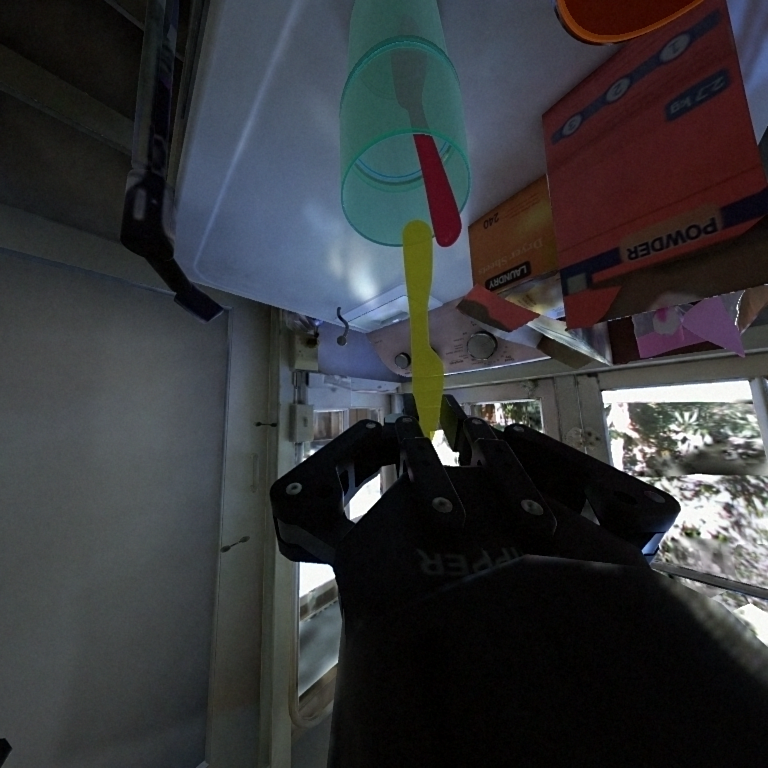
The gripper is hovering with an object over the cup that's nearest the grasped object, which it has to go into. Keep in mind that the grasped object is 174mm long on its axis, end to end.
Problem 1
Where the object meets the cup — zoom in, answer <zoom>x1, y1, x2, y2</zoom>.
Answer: <zoom>250, 20, 560, 330</zoom>
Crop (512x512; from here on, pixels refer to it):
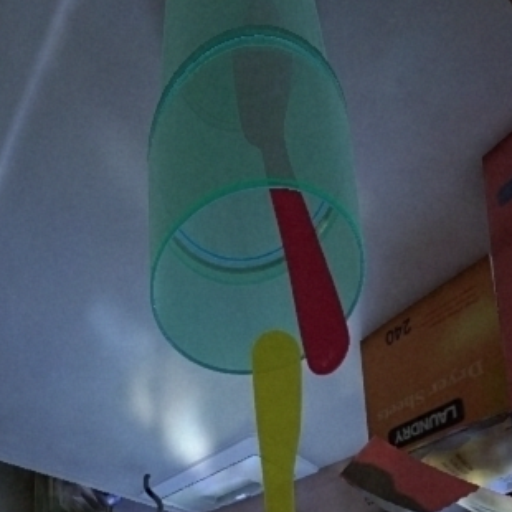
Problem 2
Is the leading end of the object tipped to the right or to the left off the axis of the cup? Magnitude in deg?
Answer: Right, 1.0 deg
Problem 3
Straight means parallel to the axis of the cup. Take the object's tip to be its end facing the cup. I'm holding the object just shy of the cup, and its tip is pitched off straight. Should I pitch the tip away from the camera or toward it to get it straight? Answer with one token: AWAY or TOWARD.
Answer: AWAY
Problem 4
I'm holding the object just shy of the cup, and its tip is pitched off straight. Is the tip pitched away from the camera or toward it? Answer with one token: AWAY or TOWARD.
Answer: TOWARD
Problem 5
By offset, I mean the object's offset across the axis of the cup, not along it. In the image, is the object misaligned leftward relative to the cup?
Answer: No
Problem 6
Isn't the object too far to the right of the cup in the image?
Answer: Yes
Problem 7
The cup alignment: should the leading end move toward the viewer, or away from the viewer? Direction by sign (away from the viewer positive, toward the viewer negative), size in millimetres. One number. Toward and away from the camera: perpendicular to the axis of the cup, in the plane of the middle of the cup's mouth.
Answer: -16
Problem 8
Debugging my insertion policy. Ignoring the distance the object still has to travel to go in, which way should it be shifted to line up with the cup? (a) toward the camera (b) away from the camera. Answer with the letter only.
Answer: a
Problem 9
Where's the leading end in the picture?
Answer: (274,331)
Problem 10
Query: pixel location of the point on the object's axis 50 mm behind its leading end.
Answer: (279,441)
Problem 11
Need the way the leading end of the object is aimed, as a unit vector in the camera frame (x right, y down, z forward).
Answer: [-0.03, -1.00, 0.06]
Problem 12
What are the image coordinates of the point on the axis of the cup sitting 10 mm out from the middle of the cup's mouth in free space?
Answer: (256,324)
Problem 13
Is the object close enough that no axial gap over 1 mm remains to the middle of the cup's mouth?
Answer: Yes
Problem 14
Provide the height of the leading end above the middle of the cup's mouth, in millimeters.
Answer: 0 mm
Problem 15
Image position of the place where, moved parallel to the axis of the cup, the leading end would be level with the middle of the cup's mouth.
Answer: (274,330)
